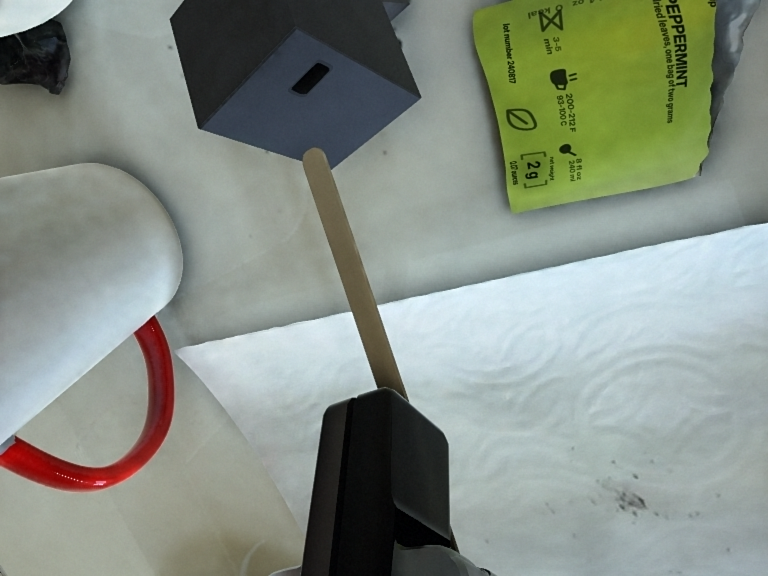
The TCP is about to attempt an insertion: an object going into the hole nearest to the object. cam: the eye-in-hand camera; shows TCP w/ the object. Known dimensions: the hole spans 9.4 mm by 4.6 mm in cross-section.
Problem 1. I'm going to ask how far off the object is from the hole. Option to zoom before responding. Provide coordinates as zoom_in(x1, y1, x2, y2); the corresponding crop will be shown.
zoom_in(140, 40, 470, 370)
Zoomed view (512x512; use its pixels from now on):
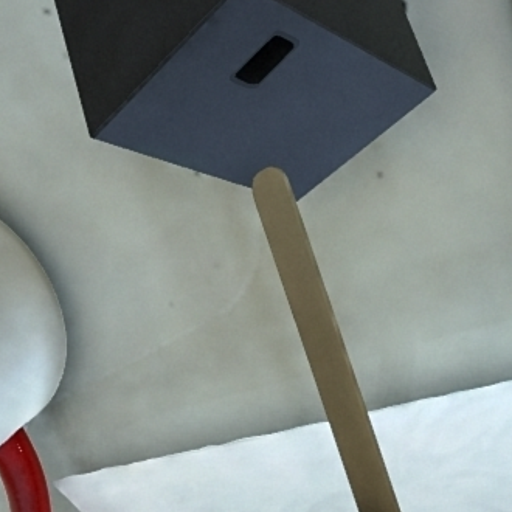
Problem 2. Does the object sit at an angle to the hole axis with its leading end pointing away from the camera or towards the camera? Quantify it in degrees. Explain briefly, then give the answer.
If it were straight, the object would be seen about 57° from end-on
It's seen about 68° from end-on
Its back end leans 68 - 57 = 11° away from the camera, so its leading end points towards the camera
=> towards, 11 degrees
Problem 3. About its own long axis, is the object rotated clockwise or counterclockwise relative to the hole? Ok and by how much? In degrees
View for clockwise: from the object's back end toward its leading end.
clockwise, 3 degrees
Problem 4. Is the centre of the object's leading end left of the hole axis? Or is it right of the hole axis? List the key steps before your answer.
Leading end at (264, 171), hole at (265, 61)
Gap along the axis ≈ 18.1 mm
Pushed straight in, it lands at (229, 63)
Its miss has a component of 34.8 px left
Scale that way ≈ 7.1 px/mm
Offset = 34.8 / 7.1 = 4.9 mm
=> left
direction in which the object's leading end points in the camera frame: [-0.32, -0.94, 0.12]
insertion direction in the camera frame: [-0.31, -0.90, 0.30]
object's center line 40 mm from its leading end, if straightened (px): (355, 447)
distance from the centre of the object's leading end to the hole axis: 5.2 mm
